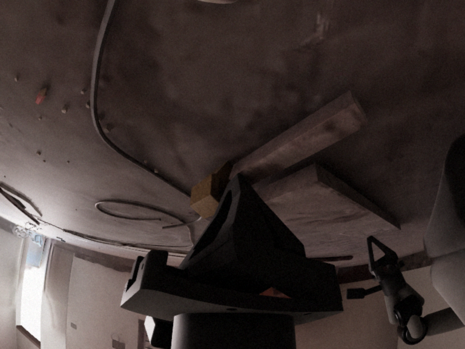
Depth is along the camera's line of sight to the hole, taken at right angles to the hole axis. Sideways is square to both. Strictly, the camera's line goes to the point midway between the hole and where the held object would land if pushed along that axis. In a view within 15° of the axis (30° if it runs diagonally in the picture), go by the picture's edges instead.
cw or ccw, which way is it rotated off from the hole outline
cw
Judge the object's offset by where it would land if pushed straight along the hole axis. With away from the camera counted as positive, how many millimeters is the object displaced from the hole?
5.7 mm
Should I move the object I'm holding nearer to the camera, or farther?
I should move it nearer.
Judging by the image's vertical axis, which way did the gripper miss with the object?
Up
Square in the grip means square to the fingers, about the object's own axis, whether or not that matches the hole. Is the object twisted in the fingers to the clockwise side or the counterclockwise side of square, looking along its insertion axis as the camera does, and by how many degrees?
the clockwise side, 7.6 degrees
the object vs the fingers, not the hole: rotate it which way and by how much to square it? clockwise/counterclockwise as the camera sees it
counterclockwise, 7.6°
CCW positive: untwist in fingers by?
+7.6°
